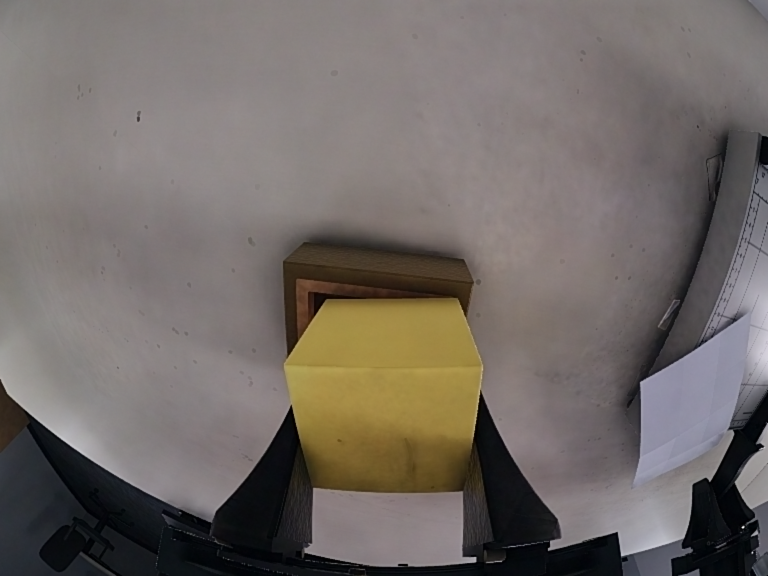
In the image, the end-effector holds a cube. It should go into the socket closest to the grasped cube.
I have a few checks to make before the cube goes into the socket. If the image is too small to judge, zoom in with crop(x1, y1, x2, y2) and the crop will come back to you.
crop(210, 170, 560, 520)
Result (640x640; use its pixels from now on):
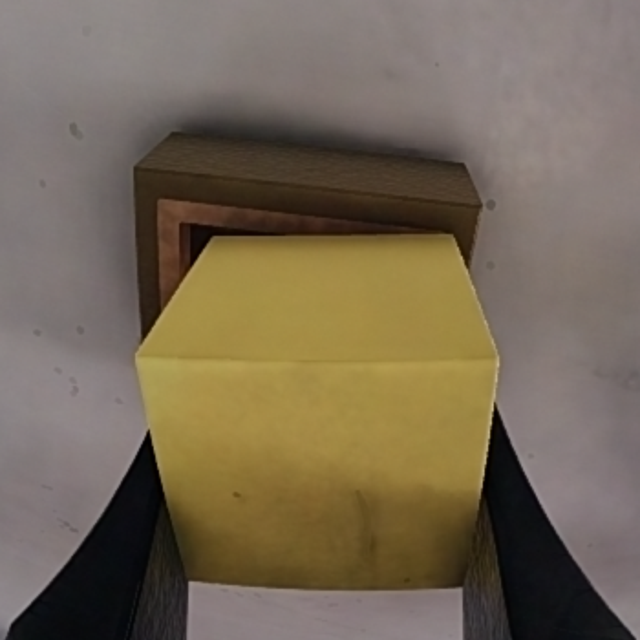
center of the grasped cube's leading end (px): (334, 340)
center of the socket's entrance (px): (289, 336)
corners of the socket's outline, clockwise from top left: (179, 221), (420, 249), (385, 430), (184, 404)
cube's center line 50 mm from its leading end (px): (322, 467)
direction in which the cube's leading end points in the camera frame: [0.07, -0.31, 0.95]
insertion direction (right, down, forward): [0.08, -0.39, 0.92]
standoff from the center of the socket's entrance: 3.2 mm
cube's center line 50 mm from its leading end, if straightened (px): (318, 481)
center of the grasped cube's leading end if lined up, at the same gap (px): (288, 343)
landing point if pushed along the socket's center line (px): (335, 334)

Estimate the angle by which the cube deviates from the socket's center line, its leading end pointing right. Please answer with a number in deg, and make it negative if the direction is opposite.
0

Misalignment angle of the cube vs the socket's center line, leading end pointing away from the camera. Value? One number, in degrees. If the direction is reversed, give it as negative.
+5

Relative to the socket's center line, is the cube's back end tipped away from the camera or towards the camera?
towards

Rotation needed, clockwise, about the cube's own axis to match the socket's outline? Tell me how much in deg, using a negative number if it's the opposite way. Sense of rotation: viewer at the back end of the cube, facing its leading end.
+7

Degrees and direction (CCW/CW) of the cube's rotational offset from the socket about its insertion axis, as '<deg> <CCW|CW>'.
7 CCW

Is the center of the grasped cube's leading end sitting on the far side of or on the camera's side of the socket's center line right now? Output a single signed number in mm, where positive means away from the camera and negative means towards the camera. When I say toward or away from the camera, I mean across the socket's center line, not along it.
-3.2

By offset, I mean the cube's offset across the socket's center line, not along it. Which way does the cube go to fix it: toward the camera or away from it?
Away from the camera, 3.2 mm.

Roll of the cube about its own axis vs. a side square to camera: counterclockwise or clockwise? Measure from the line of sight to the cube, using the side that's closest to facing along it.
counterclockwise
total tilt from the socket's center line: 5 deg
